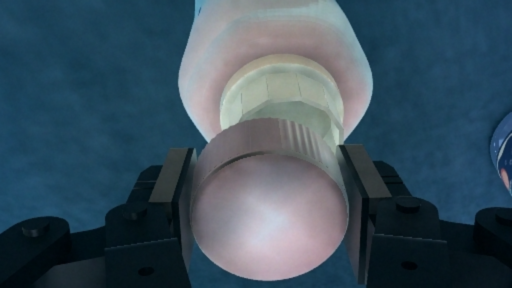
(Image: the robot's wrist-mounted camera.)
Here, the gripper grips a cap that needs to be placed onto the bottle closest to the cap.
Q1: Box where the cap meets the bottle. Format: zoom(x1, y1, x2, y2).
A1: zoom(130, 38, 380, 288)
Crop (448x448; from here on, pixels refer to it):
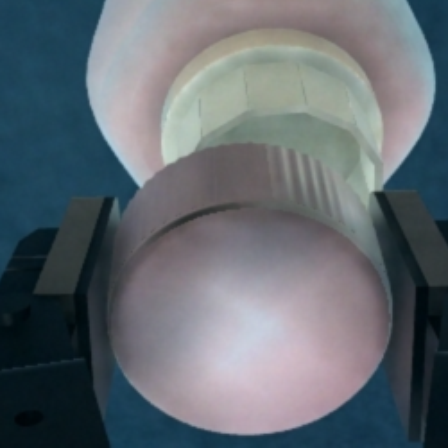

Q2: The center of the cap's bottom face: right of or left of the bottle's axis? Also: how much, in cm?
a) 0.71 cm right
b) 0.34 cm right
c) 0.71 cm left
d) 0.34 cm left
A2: c

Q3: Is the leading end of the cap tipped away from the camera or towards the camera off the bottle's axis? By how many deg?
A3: away, 6°

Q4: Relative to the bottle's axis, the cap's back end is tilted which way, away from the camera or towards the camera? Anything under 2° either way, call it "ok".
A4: towards

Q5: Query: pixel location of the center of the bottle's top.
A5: (281, 194)

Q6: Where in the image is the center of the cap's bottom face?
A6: (244, 259)

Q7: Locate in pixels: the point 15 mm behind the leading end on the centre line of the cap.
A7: (248, 317)

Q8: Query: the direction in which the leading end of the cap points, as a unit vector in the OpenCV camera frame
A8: [-0.02, -0.48, 0.88]

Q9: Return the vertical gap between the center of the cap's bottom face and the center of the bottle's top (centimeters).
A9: 1.52 cm

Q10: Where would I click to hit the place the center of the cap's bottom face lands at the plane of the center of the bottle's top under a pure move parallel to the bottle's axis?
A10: (238, 201)

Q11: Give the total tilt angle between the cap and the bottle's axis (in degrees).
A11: 7°
